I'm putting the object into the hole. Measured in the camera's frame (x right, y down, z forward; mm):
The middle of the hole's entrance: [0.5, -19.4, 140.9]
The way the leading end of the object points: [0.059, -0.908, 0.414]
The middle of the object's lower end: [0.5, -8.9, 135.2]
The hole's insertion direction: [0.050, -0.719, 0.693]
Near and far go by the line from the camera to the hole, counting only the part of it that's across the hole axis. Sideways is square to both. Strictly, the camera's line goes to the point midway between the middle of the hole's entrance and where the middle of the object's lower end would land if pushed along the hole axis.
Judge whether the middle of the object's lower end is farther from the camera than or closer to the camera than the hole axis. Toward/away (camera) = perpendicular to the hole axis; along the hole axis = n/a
Farther
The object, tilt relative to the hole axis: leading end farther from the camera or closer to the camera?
Closer
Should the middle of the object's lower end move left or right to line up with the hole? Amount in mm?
0.8 mm left
